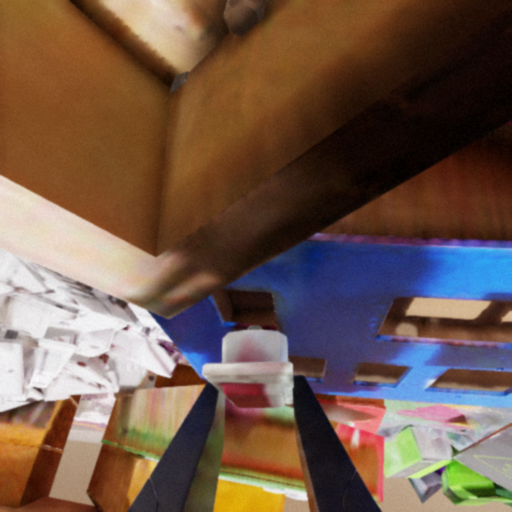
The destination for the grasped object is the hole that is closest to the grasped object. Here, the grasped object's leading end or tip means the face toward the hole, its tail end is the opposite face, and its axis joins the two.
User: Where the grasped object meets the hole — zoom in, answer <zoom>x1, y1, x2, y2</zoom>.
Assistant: <zoom>160, 260, 360, 460</zoom>
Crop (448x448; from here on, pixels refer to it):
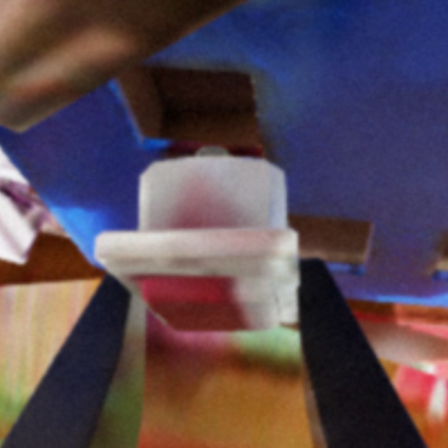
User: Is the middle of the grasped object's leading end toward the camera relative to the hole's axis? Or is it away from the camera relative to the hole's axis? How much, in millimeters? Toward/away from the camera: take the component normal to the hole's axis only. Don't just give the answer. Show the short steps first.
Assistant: Leading end at [216, 164], hole at [190, 115]
Gap along the axis ≈ 5.6 mm
Pushed straight in, it lands at [220, 129]
Its miss has a component of 9.7 px away from the camera
Scale that way ≈ 2.46 px/mm
Offset = 9.7 / 2.46 = 3.9 mm
Final answer: away, 3.9 mm
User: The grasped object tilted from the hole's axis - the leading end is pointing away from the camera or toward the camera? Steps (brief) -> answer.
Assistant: Leading end at [216, 164]
20 mm back along its center line: [218, 304]
If it were straight, that would be at [200, 302]
The difference has a component of 0.9 px away from the camera
At about 1.42 px/mm, that's 0.9 / 1.42 = 0.6 mm
Its tail end leans asin(0.6 / 20) = 2° that way, so its leading end points toward the camera
Final answer: toward
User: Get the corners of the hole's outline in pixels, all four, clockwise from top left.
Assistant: [103, 63], [251, 72], [263, 158], [142, 149]
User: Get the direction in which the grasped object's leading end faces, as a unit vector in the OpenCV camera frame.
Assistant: [-0.01, -0.88, 0.47]
